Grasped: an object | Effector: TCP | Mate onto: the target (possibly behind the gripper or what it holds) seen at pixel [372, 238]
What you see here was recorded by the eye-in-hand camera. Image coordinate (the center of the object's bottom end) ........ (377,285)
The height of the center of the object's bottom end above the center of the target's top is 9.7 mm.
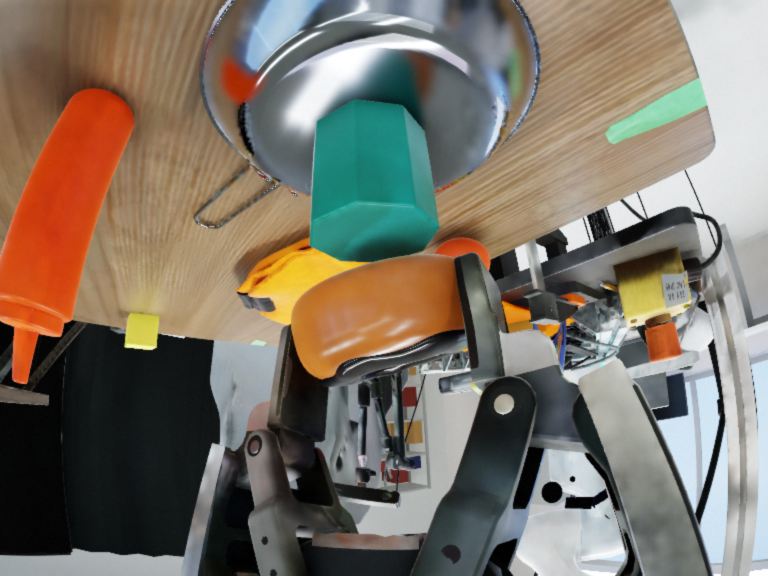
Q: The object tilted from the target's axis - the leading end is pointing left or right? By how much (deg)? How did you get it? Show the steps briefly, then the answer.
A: Leading end at (377,285)
20 mm back along its center line: (392,344)
If it were straight, that would be at (380,345)
The difference has a component of 11.9 px right
At about 3.19 px/mm, that's 11.9 / 3.19 = 3.7 mm
Its rear end leans asin(3.7 / 20) = 11° that way, so its leading end points left
=> left, 11 degrees

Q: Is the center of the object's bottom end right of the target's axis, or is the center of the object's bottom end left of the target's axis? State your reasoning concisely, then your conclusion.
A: Leading end at (377,285), target at (372,238)
Gap along the axis ≈ 9.7 mm
Pushed straight on, it lands at (375,258)
Its miss has a component of 2.0 px right
Scale that way ≈ 3.14 px/mm
Offset = 2.0 / 3.14 = 0.6 mm
=> right

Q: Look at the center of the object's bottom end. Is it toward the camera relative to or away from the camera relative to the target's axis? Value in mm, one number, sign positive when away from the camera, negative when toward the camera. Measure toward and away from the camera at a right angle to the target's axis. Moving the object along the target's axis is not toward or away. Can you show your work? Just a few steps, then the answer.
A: Leading end at (377,285), target at (372,238)
Gap along the axis ≈ 9.7 mm
Pushed straight on, it lands at (375,258)
Its miss has a component of 20.1 px away from the camera
Scale that way ≈ 1.36 px/mm
Offset = 20.1 / 1.36 = 14.8 mm
=> 14.8

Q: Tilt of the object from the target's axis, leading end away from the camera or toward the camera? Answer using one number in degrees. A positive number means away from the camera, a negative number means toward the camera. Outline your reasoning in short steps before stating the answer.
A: Leading end at (377,285)
20 mm back along its center line: (392,344)
If it were straight, that would be at (380,345)
The difference has a component of 0.9 px away from the camera
At about 0.57 px/mm, that's 0.9 / 0.57 = 1.6 mm
Its rear end leans asin(1.6 / 20) = 5° that way, so its leading end points toward the camera
=> -5

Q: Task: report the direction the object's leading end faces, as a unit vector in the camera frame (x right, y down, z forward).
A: [-0.24, -0.94, 0.25]

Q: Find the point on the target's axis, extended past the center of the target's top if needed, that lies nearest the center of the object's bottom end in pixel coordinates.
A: (374,267)

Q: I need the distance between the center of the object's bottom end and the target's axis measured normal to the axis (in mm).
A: 14.8 mm
